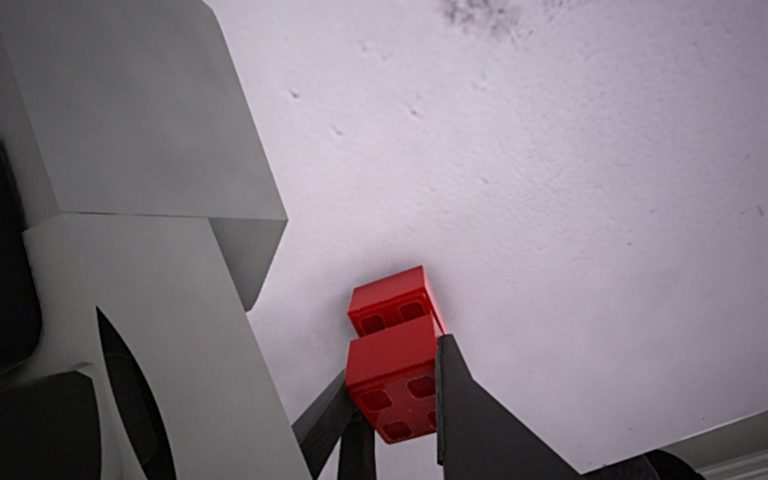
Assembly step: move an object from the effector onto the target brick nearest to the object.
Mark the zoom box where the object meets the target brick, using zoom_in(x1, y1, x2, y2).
zoom_in(310, 230, 520, 440)
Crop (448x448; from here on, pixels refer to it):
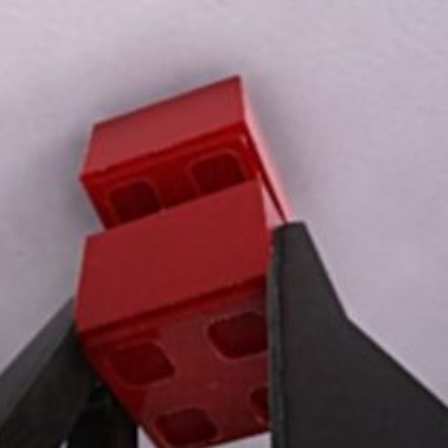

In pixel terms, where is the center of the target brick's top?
x=192, y=227

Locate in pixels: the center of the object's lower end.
x=207, y=272

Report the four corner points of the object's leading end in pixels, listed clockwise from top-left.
x=82, y=237, x=259, y=176, x=326, y=305, x=163, y=353

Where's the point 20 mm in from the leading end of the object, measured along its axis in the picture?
x=212, y=377

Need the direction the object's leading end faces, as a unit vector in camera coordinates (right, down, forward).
[0.03, -0.48, 0.88]

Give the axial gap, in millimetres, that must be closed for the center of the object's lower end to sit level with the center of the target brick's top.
7 mm

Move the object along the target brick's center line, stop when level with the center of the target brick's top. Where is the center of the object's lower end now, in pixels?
x=207, y=247

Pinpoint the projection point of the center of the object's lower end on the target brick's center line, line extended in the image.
x=192, y=251

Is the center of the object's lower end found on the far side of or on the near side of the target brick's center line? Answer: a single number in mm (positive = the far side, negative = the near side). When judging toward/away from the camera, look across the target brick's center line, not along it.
4

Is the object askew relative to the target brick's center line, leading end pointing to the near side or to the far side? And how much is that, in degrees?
Near side, 8°

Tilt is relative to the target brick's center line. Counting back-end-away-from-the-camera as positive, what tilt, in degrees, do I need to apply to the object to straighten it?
-8 degrees

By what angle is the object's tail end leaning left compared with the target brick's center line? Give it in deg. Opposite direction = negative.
-1

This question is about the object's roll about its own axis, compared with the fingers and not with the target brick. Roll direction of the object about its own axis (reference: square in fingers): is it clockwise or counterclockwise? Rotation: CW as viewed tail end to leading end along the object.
Counterclockwise

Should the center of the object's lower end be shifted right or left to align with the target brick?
Left

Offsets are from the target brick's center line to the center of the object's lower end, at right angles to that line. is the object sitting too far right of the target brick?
yes

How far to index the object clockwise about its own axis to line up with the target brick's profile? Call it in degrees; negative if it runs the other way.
3

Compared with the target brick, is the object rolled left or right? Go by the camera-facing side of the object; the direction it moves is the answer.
Left

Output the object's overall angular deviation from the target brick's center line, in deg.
9°
